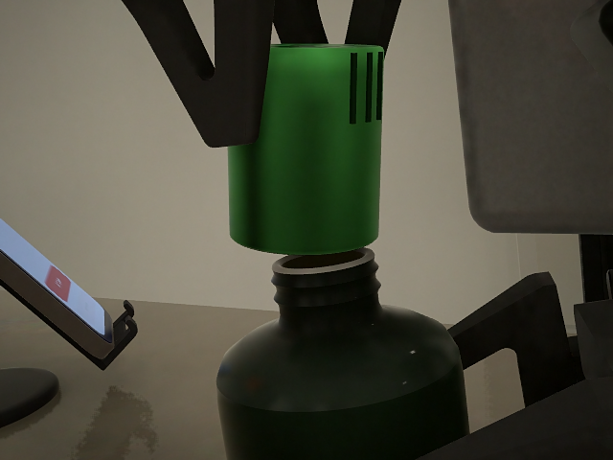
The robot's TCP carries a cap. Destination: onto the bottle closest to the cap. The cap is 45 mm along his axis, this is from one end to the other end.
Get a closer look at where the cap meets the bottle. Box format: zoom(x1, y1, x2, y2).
zoom(130, 0, 460, 330)
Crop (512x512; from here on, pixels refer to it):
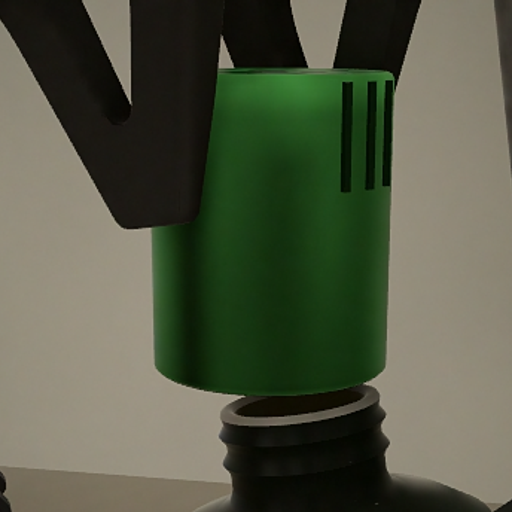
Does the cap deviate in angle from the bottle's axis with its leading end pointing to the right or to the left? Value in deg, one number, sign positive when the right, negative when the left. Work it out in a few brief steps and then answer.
Leading end at (270,363)
30 mm back along its center line: (270,173)
If it were straight, that would be at (243,173)
The difference has a component of 26.7 px to the right
At about 6.53 px/mm, that's 26.7 / 6.53 = 4.1 mm
Its tail end leans asin(4.1 / 30) = 8° that way, so its leading end points to the left
Final answer: -8
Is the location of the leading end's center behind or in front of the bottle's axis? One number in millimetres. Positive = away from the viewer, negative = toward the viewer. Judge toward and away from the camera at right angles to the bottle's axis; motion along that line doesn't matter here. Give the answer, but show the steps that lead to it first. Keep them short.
Leading end at (270,363), bottle at (298,399)
Gap along the axis ≈ 5.4 mm
Pushed straight on, it lands at (274,396)
Its miss has a component of 5.3 px away from the viewer
Scale that way ≈ 1.27 px/mm
Offset = 5.3 / 1.27 = 4.2 mm
Final answer: 4.2
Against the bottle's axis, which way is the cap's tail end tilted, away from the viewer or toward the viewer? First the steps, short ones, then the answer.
If it were straight, the cap would be seen about 80° from end-on
It's seen about 74° from end-on
Its tail end leans 80 - 74 = 6° toward the viewer, so its leading end points away from the viewer
Final answer: Toward
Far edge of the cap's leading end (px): (268,335)
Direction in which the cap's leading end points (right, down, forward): [0.00, 0.96, 0.26]
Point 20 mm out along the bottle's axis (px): (281,272)
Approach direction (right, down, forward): [0.13, 0.98, 0.16]
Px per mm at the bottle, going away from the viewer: 1.3
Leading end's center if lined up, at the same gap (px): (294,364)
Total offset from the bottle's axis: 5.6 mm
